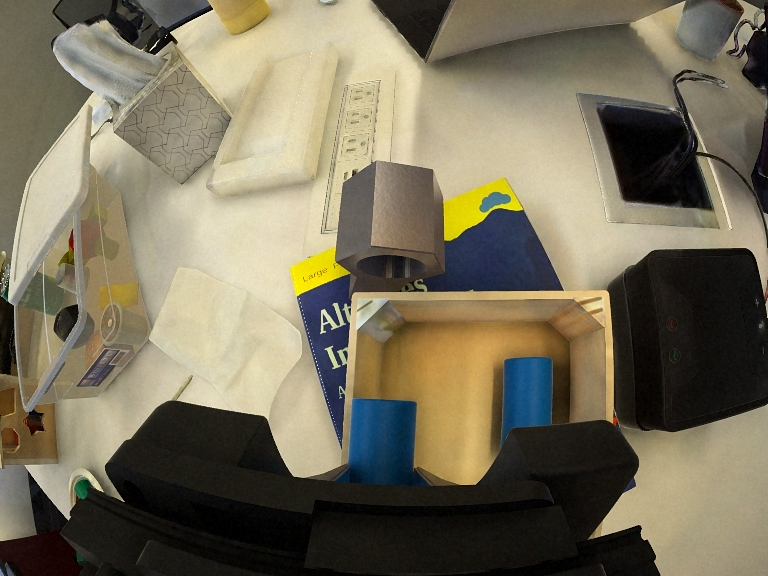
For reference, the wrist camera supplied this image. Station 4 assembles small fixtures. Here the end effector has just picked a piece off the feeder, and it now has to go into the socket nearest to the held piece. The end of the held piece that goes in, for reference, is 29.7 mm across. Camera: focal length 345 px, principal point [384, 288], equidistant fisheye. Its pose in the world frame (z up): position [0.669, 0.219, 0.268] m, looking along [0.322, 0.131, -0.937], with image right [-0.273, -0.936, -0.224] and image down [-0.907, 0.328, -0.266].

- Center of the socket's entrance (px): [391, 267]
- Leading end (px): [384, 399]
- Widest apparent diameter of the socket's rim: 70 px
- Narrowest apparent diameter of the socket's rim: 23 px
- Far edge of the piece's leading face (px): [384, 400]
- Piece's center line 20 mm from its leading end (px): [382, 443]
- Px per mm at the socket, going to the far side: 0.7
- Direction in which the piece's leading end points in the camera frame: [0.05, -0.94, 0.33]
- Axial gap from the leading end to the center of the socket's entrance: 61.5 mm
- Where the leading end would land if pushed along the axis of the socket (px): [390, 269]
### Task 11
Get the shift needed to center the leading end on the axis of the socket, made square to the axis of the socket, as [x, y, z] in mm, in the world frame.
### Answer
[-0.3, -1.0, 2.1]
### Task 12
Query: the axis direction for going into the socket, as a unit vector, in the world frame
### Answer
[0.95, -0.32, 0.00]
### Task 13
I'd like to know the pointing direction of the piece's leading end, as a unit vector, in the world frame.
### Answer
[0.95, -0.32, -0.07]
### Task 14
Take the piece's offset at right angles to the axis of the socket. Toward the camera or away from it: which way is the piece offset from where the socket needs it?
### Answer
Away
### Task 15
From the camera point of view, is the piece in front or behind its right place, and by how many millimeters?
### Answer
Behind, 2.3 mm
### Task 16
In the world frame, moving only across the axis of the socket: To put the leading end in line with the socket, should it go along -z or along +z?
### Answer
+z
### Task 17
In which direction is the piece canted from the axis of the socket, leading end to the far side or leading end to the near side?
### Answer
Far side
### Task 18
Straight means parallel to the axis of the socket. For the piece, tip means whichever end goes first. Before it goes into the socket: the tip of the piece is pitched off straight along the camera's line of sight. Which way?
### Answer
Away from the lens
